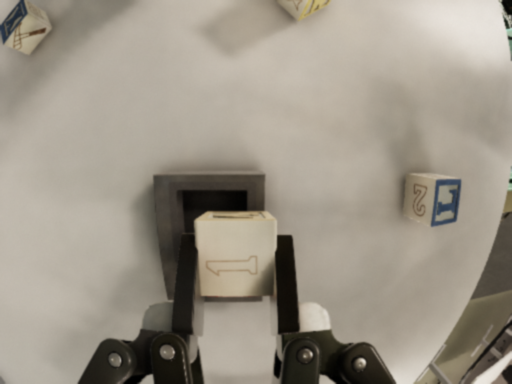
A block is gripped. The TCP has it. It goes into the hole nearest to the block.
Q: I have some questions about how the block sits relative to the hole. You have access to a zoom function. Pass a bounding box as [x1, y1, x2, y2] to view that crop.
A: [110, 130, 340, 360]
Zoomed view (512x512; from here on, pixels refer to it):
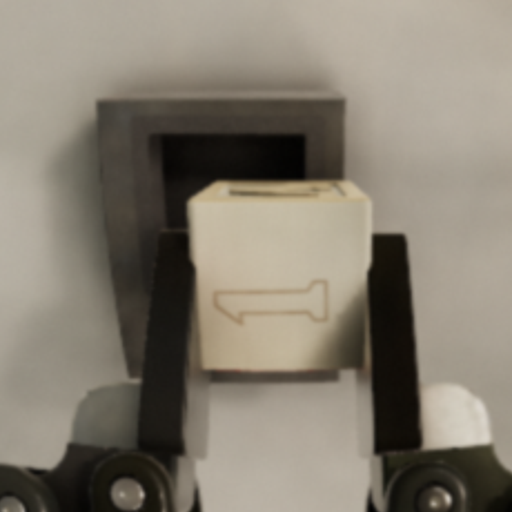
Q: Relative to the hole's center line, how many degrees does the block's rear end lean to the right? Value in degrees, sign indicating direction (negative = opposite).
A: -2
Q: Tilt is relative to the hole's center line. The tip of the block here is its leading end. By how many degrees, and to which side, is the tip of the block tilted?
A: 2° to the right
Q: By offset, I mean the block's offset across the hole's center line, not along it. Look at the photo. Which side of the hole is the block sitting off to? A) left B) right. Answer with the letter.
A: B
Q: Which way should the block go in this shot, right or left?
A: It should go left.
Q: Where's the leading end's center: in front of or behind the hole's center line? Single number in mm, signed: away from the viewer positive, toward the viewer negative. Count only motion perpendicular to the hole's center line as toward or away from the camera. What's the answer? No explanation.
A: 5.0
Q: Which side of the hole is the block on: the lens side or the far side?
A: the far side
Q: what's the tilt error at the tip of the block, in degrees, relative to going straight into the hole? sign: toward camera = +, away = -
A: -9°
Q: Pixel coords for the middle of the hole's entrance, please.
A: (228, 211)
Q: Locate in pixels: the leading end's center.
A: (283, 249)
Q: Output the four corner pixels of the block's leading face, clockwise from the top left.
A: (213, 181), (351, 179), (351, 311), (219, 313)
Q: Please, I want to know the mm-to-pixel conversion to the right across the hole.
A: 4.4
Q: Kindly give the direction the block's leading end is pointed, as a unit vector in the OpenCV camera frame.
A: [-0.06, -0.02, 1.00]
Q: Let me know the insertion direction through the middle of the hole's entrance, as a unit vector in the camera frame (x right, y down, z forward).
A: [-0.08, -0.17, 0.98]
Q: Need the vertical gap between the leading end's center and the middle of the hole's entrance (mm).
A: 5.2 mm
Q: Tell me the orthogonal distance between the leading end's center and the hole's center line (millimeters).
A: 14.2 mm
